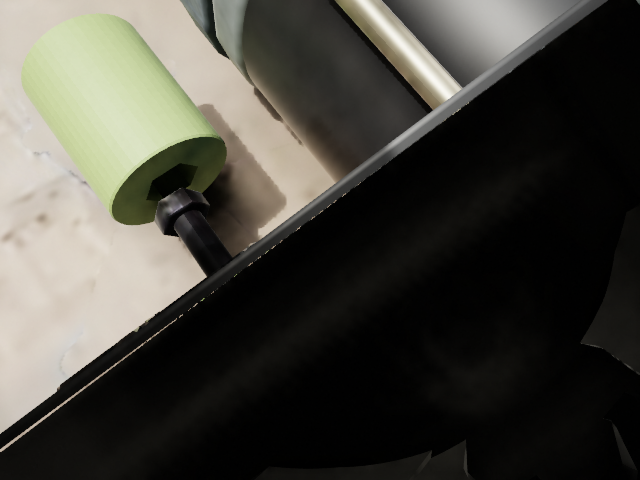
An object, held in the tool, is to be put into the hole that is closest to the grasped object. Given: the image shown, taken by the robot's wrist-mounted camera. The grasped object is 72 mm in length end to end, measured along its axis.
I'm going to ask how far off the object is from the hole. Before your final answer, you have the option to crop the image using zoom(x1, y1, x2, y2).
zoom(100, 140, 260, 300)
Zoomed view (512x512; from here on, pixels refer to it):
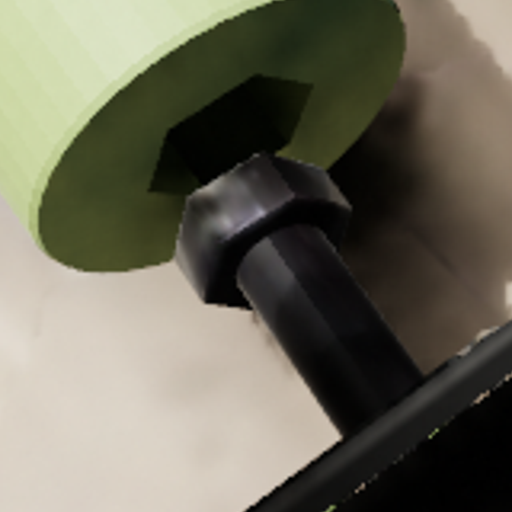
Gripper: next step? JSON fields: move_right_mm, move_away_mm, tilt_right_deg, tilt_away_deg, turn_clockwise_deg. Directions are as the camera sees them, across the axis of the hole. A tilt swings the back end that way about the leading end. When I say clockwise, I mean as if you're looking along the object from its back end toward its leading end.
{"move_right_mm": 2.3, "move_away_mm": -3.6, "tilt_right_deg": 1, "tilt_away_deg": 10, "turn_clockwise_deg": 0}
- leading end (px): (246, 209)
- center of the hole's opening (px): (231, 137)
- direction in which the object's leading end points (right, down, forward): [-0.58, -0.72, 0.38]
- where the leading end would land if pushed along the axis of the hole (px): (218, 172)
